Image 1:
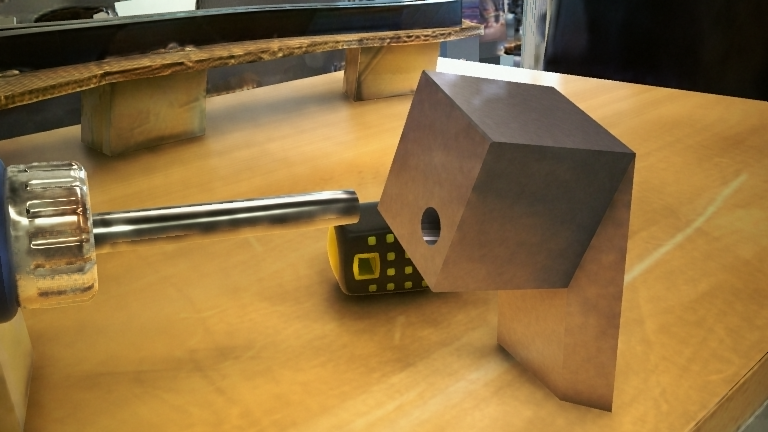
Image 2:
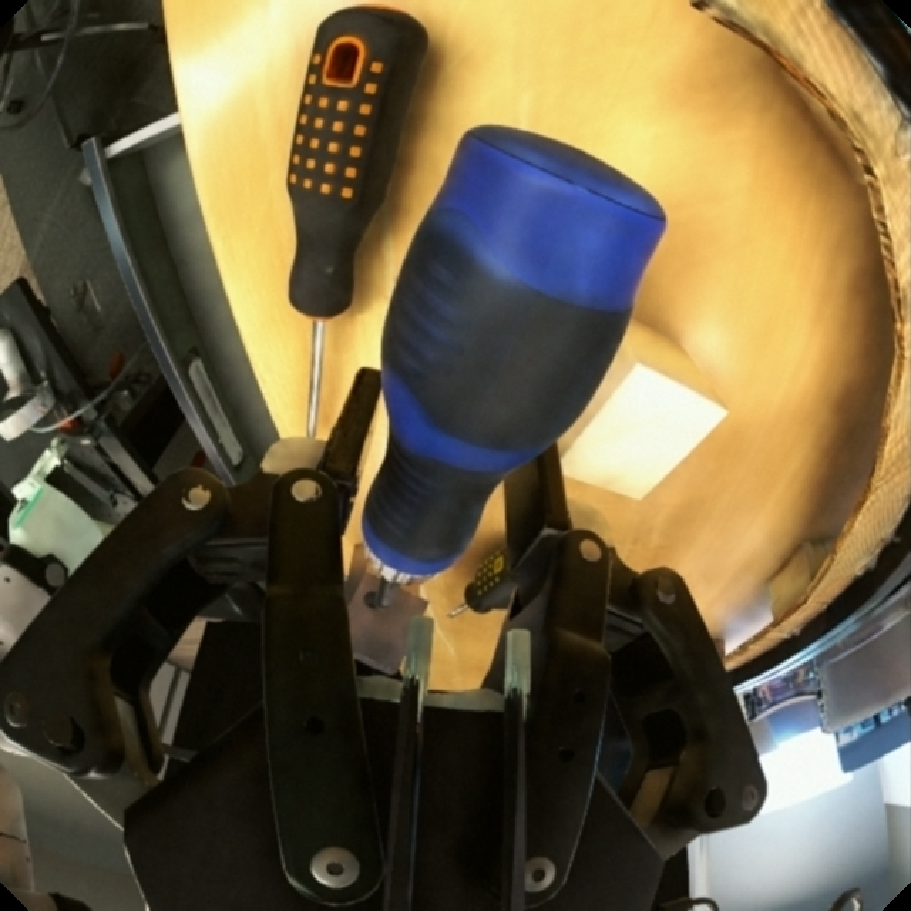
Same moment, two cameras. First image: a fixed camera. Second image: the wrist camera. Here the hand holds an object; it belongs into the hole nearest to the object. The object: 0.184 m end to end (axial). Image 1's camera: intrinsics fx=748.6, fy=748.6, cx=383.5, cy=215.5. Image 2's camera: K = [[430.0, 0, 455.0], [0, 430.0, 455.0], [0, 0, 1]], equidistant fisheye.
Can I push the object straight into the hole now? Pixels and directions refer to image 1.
No. Swing the object's back end 6° toward the top of the picture and 4° to the near side, pivoting on its leading end. Shift the object 0.4 cm toward the bottom of the picture and 0.3 cm to the near side. Then guide it straight in.
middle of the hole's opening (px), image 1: [430, 226]
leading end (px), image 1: [353, 206]
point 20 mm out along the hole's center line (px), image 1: [354, 224]
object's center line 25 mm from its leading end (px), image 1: [246, 215]
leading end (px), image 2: [383, 600]
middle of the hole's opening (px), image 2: [372, 600]
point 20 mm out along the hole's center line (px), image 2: [375, 591]
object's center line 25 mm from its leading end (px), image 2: [392, 581]
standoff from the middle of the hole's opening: 1.9 cm
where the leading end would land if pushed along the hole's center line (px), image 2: [380, 607]
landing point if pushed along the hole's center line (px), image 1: [423, 208]

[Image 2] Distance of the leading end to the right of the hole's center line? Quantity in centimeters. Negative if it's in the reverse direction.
0.4

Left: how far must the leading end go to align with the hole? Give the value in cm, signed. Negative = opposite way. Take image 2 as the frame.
0.4
